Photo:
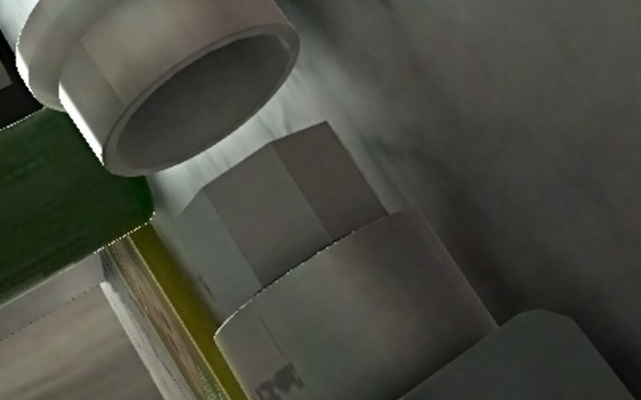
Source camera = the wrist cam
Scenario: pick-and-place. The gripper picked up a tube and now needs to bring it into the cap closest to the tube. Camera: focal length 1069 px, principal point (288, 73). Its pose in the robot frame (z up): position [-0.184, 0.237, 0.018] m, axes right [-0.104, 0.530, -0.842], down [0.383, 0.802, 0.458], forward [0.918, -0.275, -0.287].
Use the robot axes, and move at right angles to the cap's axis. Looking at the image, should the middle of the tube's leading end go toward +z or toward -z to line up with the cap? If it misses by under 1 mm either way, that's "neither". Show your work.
Move to the right ≈ 0.0 mm, along [-0.23, -0.05, -0.97]
Move away from the viewer ≈ -3.0 mm, along [0.97, 0.09, -0.24]
z: 0.0 × -0.97 + -3.0 × -0.24 = 0.7 mm
Final answer: neither
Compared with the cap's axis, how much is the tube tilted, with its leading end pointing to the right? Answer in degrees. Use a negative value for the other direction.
3
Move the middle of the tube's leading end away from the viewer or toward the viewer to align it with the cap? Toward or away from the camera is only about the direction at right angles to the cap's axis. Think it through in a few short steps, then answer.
Leading end at (256, 177), cap at (205, 104)
Gap along the axis ≈ 10.6 mm
Pushed straight in, it lands at (210, 111)
Its miss has a component of 8.9 px away from the viewer
Scale that way ≈ 2.98 px/mm
Offset = 8.9 / 2.98 = 3.0 mm
Final answer: Toward
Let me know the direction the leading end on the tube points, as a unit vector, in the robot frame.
[0.03, -1.00, -0.01]
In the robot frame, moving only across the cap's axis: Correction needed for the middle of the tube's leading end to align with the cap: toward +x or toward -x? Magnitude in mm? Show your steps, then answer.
Move to the right ≈ 0.0 mm, along [-0.23, -0.05, -0.97]
Move away from the viewer ≈ -3.0 mm, along [0.97, 0.09, -0.24]
x: 0.0 × -0.23 + -3.0 × 0.97 = -2.9 mm
Final answer: 2.9 mm -x
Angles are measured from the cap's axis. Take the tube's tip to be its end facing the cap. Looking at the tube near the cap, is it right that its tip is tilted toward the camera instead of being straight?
Yes
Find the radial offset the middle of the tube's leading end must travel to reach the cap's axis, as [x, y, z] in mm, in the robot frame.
[-2.9, -0.3, 0.7]
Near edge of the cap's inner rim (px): (180, 69)
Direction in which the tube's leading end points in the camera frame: [-0.53, -0.80, 0.30]
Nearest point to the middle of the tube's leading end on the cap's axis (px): (252, 171)
